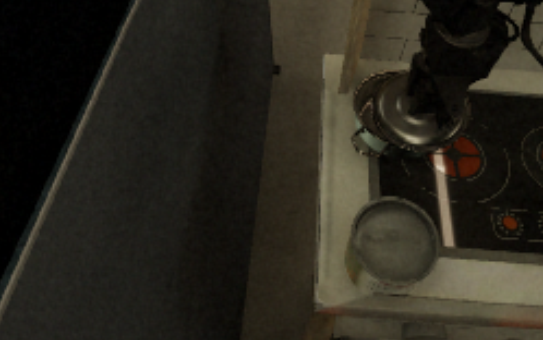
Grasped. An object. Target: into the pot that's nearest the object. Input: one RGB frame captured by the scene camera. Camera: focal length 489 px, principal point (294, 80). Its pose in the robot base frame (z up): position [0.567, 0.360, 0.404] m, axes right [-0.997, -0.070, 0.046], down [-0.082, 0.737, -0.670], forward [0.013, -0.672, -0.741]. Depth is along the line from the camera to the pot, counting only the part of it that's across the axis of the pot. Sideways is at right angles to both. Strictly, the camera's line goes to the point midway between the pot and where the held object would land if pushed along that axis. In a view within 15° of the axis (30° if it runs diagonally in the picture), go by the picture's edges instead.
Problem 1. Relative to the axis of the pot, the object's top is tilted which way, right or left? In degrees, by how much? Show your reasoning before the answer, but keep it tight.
Lower end at (419, 108)
10 mm back along its center line: (420, 102)
If it were straight, that would be at (422, 101)
The difference has a component of 1.5 px left
At about 1.12 px/mm, that's 1.5 / 1.12 = 1.3 mm
Its top leans asin(1.3 / 10) = 7° that way, so its lower end points right
So: 7° left
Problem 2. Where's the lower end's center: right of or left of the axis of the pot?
Right
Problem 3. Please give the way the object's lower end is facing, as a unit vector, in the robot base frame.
[-0.20, -0.15, -0.97]
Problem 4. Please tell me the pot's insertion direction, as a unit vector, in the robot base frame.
[0.00, 0.00, -1.00]
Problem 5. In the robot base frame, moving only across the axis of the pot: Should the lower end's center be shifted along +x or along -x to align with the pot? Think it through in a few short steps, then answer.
Move right ≈ -15.3 mm, along [-0.94, 0.33, 0.00]
Move farther from the camera ≈ 11.6 mm, along [-0.33, -0.94, 0.00]
x: -15.3 × -0.94 + 11.6 × -0.33 = 10.6 mm
So: +x
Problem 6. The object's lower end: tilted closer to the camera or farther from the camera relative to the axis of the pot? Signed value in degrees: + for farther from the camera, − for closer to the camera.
12
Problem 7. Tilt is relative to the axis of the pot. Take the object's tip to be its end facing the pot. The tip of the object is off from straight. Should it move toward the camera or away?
toward
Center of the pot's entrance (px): (403, 105)
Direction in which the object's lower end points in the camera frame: [0.16, 0.56, 0.81]
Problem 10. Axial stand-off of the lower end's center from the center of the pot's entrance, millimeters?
Can't tell exactly at this size: probably 0 to 37 mm. A closer look would help.
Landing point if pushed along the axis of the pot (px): (415, 119)
